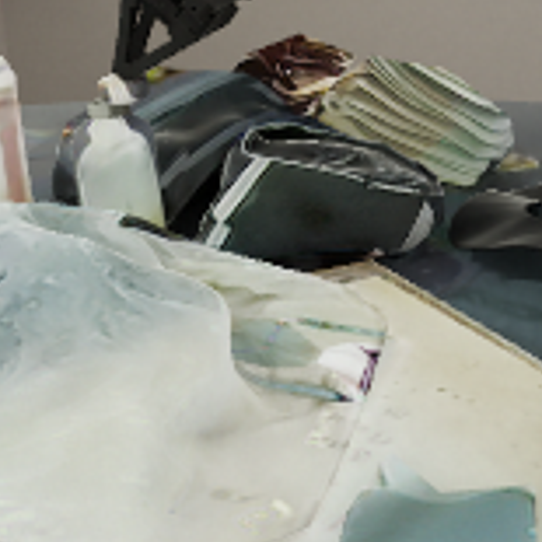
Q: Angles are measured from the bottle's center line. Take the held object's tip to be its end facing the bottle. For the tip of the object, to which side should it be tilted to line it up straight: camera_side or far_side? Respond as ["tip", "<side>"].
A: ["tip", "camera_side"]
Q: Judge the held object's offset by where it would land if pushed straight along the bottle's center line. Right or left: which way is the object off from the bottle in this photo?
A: It's off to the right.
